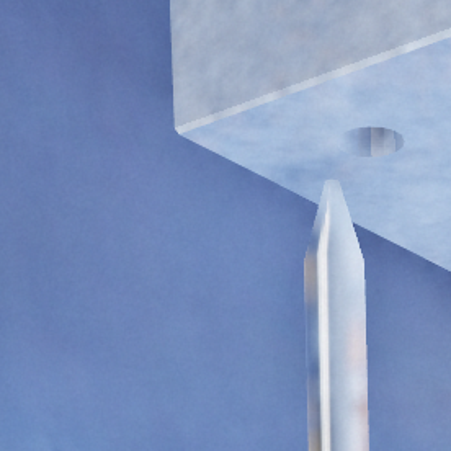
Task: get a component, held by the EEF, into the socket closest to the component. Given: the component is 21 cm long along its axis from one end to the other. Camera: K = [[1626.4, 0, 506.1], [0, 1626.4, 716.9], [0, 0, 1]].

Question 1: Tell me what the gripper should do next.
Swing the component's tail end 2° toward the camera, pivoting on its leading end. Move the component 4.0 mm right and 3.2 mm toward the camera. Then guide it straight in.
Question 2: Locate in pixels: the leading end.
[332, 181]
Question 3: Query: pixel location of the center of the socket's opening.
[370, 142]
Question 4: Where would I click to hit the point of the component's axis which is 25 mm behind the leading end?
[337, 430]
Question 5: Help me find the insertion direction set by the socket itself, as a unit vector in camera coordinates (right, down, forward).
[-0.05, -1.00, 0.08]
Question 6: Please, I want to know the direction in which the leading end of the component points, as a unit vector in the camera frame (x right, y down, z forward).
[-0.02, -1.00, 0.04]
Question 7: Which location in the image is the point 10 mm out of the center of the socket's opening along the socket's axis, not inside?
[375, 241]
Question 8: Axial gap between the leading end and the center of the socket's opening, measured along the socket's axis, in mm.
2.6 mm
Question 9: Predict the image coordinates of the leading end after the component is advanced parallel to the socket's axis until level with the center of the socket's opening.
[330, 156]
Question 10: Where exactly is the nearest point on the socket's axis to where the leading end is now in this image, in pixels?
[371, 167]
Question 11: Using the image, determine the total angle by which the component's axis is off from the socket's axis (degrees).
3°
